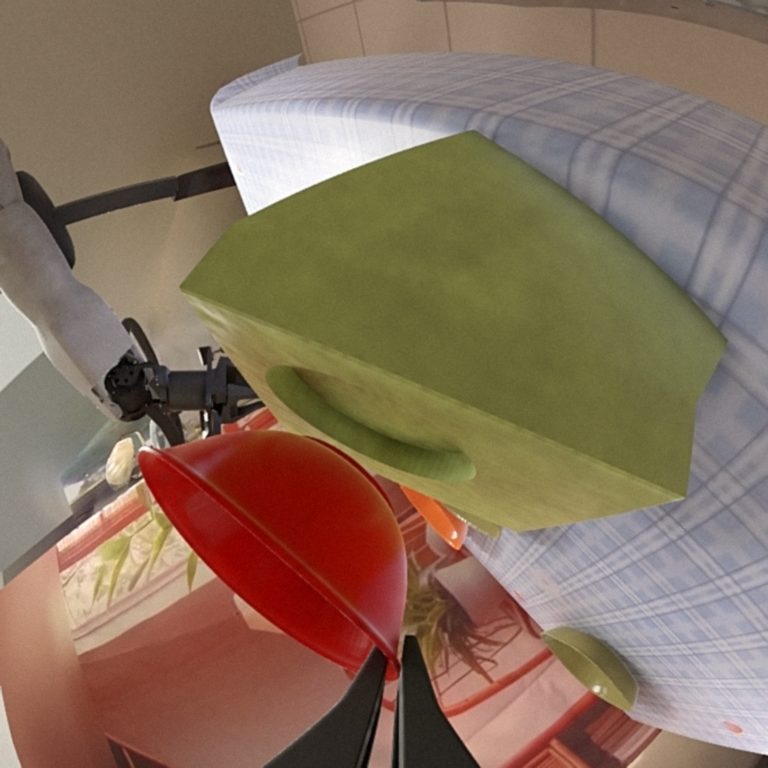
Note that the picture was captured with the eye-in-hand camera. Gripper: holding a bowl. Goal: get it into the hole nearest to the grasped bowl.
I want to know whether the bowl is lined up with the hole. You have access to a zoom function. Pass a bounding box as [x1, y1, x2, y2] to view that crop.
[130, 340, 530, 740]
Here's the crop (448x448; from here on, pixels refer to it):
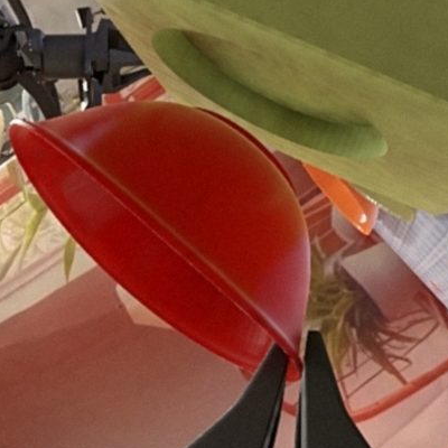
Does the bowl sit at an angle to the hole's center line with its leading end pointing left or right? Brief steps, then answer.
Leading end at (228,170)
30 mm back along its center line: (172,232)
If it were straight, that would be at (189,247)
The difference has a component of 20.7 px left
At about 3.1 px/mm, that's 20.7 / 3.1 = 6.7 mm
Its rear end leans asin(6.7 / 30) = 13° that way, so its leading end points right
Answer: Right
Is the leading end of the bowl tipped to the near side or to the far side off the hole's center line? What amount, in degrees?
Far side, 25°
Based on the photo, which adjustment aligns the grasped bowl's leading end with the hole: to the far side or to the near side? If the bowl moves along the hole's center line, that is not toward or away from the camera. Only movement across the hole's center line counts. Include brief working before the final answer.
Leading end at (228,170), hole at (264,103)
Gap along the axis ≈ 21.8 mm
Pushed straight in, it lands at (255,115)
Its miss has a component of 14.2 px to the far side
Scale that way ≈ 0.67 px/mm
Offset = 14.2 / 0.67 = 21.2 mm
Answer: Near side
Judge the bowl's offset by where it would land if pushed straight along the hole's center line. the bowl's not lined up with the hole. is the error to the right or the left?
to the left
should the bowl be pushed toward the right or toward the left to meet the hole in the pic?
toward the right
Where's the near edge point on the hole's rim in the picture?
(283,65)
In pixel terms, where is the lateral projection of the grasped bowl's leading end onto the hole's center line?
(232,167)
